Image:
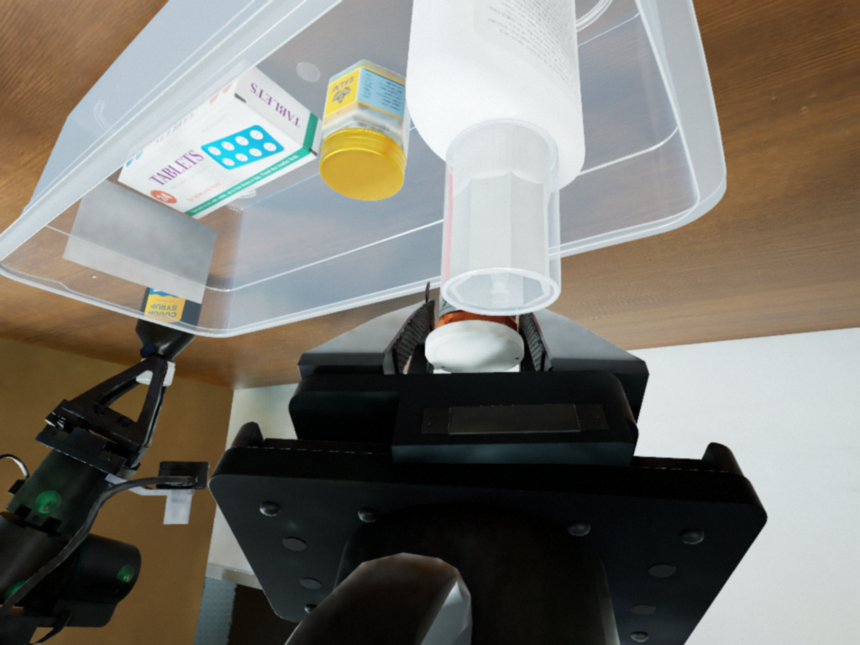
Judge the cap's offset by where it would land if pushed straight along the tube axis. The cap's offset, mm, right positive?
-0.7 mm
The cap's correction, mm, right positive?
0.7 mm
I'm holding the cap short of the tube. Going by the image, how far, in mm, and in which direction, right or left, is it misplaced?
0.7 mm, left
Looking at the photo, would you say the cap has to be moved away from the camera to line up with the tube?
Yes
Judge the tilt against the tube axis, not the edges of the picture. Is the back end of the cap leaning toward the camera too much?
Yes
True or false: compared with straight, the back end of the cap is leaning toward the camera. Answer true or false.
true
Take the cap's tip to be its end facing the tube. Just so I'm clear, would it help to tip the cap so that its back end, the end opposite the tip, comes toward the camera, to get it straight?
No
